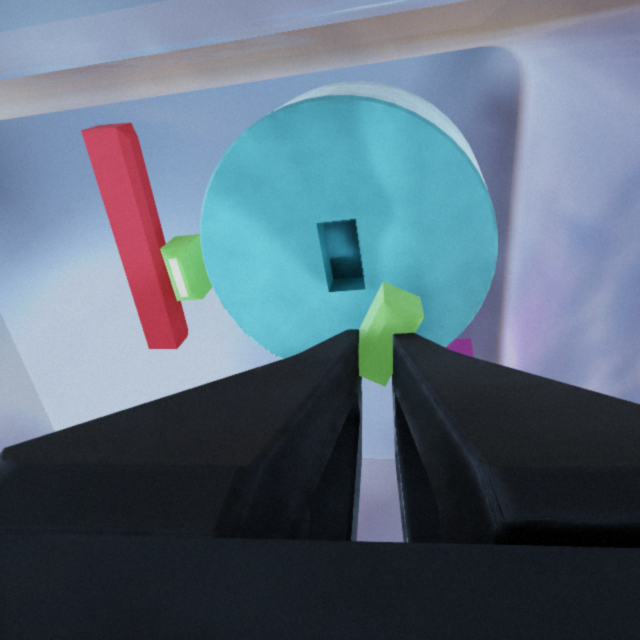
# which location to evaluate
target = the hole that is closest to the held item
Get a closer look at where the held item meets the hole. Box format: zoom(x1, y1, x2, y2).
zoom(300, 190, 520, 410)
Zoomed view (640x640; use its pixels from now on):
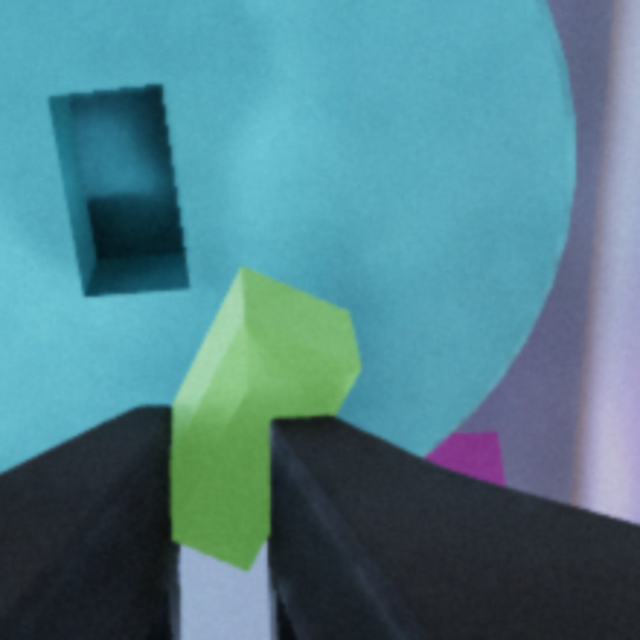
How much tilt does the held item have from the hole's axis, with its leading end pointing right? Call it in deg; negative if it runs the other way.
-3
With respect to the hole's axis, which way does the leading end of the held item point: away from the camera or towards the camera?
away
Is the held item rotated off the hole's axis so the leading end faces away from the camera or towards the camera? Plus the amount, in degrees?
away, 7 deg
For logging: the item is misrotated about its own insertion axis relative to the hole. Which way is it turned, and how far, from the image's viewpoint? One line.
clockwise 32 degrees
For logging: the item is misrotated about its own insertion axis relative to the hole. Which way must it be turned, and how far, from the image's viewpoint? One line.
counterclockwise 32 degrees
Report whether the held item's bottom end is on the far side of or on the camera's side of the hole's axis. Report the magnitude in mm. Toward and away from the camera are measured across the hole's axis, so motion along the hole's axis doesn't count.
far side, 5.5 mm
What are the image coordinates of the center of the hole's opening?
(120, 195)
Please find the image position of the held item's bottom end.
(243, 388)
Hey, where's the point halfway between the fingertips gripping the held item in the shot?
(221, 486)
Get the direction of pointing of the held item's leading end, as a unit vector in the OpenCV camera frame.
[0.10, -0.40, 0.91]
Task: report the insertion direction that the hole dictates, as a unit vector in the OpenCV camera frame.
[0.17, -0.50, 0.85]
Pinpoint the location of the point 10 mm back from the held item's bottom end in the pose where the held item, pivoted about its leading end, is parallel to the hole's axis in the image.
(233, 467)
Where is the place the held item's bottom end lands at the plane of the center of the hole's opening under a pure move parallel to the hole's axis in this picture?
(256, 291)
